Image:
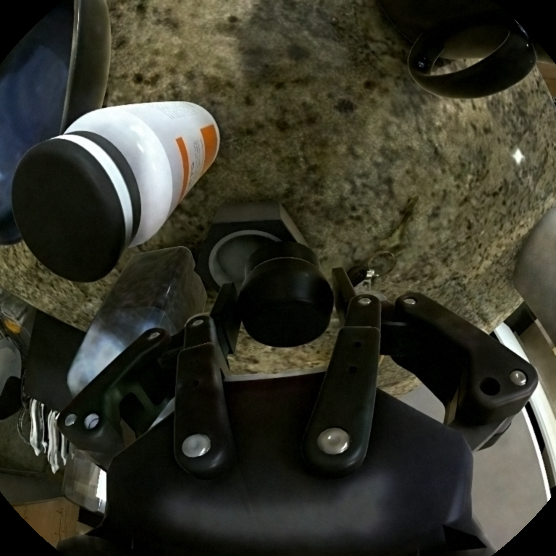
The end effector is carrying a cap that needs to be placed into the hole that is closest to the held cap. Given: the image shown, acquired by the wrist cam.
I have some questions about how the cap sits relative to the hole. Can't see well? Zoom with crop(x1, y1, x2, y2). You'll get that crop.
crop(200, 170, 420, 390)
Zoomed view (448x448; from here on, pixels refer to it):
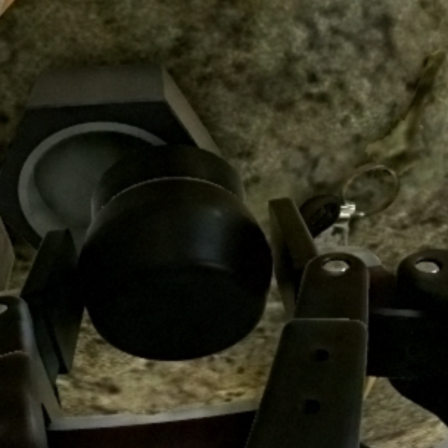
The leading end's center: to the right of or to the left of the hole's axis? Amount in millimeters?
right, 20 mm
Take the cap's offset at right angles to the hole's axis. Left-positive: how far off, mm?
-20 mm
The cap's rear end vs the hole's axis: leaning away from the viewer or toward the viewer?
away
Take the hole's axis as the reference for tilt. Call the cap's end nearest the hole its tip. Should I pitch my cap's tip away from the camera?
Yes.
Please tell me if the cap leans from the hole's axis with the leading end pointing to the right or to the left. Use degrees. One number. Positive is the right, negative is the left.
-1.0
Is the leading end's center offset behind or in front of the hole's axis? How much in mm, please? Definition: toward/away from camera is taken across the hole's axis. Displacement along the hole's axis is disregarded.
behind, 1 mm
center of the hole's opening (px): (105, 199)
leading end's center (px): (169, 206)
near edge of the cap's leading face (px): (173, 143)
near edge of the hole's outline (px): (102, 130)
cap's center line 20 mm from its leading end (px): (173, 255)
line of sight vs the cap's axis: 42.8 degrees
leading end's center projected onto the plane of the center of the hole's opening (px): (168, 201)
